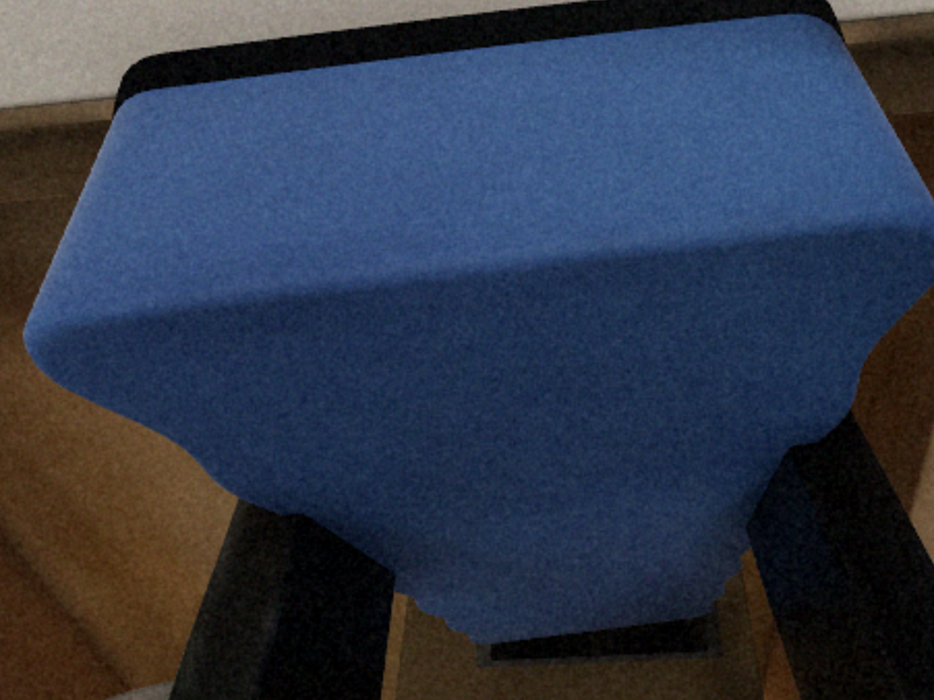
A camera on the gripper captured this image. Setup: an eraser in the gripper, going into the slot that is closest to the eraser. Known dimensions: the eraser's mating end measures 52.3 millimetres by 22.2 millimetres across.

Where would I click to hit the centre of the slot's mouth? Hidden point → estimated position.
[597, 605]
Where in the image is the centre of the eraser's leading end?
[587, 581]
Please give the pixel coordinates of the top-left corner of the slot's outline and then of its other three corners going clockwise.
[493, 563], [697, 554], [709, 651], [488, 660]
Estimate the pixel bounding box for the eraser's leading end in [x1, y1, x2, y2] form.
[481, 522, 702, 645]
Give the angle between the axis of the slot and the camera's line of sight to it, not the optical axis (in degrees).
15°
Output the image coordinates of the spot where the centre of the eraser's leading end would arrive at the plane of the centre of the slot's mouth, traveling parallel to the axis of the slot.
[591, 607]
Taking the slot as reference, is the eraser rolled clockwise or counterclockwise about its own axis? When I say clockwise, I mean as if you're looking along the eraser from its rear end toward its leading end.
counterclockwise
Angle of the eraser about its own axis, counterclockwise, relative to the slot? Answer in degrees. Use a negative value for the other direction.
4
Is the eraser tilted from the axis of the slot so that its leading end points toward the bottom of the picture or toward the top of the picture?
up
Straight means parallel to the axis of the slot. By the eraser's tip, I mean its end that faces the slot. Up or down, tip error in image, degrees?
Up 3°
